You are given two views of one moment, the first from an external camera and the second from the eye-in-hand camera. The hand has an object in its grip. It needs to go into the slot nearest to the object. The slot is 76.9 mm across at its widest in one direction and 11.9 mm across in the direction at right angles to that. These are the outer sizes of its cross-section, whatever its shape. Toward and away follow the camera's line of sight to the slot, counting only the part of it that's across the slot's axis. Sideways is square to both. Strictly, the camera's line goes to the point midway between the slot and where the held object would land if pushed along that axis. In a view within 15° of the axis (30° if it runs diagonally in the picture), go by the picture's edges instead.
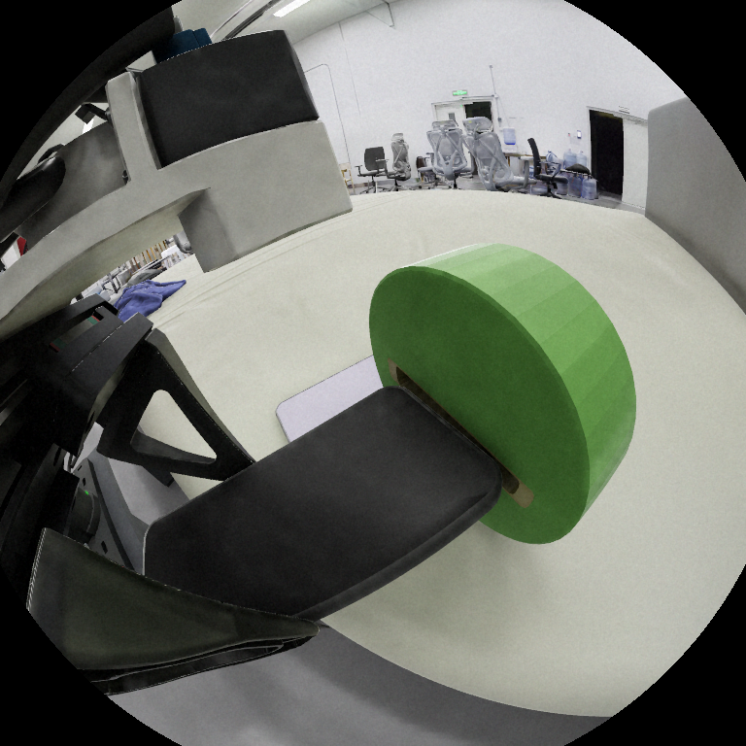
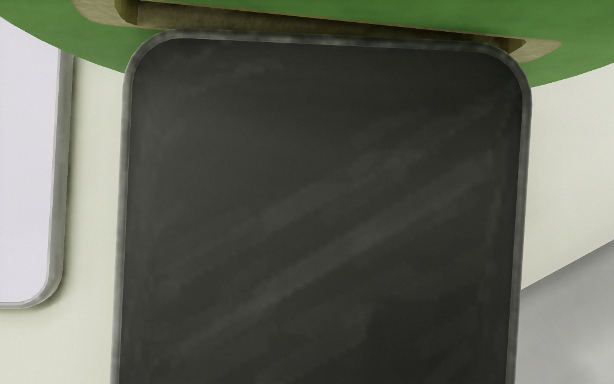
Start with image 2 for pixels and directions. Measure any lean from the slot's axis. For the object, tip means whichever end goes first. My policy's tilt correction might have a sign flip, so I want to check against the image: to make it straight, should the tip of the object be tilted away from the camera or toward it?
The tip should be tilted away from the camera.
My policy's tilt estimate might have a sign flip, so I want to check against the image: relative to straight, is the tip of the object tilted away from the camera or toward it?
The tip is tilted toward the camera.
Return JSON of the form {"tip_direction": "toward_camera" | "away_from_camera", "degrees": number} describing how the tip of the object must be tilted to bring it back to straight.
{"tip_direction": "away_from_camera", "degrees": 4}
